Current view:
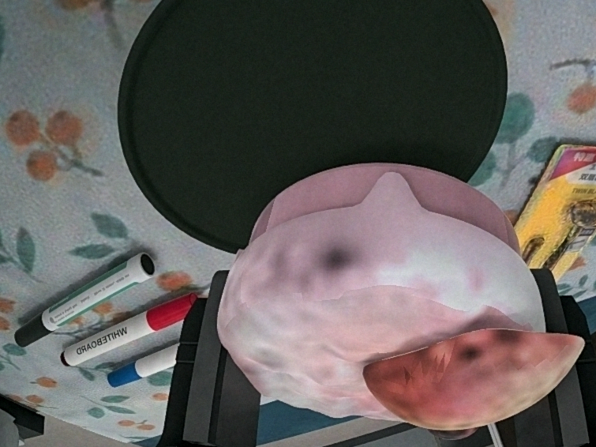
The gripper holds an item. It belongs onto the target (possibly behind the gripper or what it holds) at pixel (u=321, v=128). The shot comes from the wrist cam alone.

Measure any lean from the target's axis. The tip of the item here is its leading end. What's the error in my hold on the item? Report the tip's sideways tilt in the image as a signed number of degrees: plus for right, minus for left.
17°
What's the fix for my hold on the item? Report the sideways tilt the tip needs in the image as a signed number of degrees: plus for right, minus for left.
-17°
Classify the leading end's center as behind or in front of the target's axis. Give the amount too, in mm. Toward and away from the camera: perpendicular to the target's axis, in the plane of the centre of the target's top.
28.5 mm behind
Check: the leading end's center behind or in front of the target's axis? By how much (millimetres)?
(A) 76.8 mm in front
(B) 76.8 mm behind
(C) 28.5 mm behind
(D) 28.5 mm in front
C
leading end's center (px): (384, 262)
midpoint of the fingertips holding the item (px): (383, 297)
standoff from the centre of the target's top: 17.4 mm
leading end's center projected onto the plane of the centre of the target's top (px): (367, 210)
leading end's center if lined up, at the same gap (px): (335, 179)
